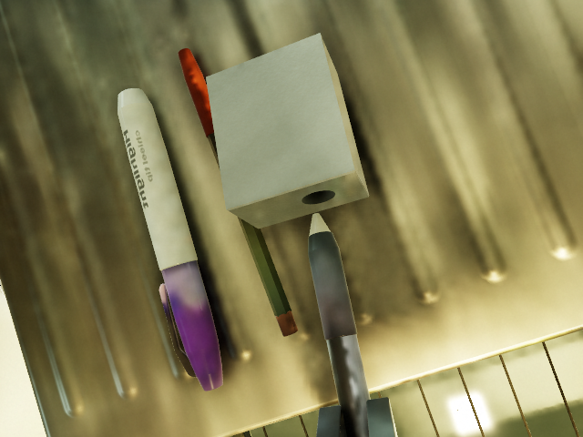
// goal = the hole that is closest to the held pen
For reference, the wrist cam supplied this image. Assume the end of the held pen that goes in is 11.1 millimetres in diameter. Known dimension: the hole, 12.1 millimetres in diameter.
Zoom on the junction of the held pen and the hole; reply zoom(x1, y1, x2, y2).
zoom(220, 160, 410, 350)
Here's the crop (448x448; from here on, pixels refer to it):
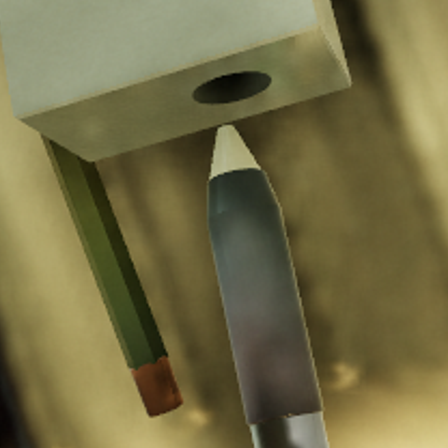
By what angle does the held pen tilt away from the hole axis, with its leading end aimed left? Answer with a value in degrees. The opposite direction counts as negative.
-1
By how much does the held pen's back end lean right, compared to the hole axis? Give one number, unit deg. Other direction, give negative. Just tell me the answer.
-1
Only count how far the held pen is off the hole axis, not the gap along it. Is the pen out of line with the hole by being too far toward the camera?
No
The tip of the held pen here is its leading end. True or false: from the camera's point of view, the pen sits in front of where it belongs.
False
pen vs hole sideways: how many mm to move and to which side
2.2 mm, right
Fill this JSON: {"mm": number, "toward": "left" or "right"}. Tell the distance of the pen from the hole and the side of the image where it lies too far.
{"mm": 2.2, "toward": "left"}
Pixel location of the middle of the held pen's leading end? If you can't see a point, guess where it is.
x=225, y=127
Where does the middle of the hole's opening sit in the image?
x=231, y=88
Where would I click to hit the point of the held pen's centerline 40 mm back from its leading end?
x=280, y=391
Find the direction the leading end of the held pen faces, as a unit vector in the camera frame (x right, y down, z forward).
[-0.18, -0.94, 0.30]
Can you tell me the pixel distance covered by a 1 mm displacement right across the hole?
6.7
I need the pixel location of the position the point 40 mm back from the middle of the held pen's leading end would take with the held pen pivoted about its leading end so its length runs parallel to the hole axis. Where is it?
x=282, y=390
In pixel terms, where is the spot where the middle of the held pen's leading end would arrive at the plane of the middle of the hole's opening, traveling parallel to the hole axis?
x=220, y=103
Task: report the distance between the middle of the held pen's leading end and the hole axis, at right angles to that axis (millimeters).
5.8 mm
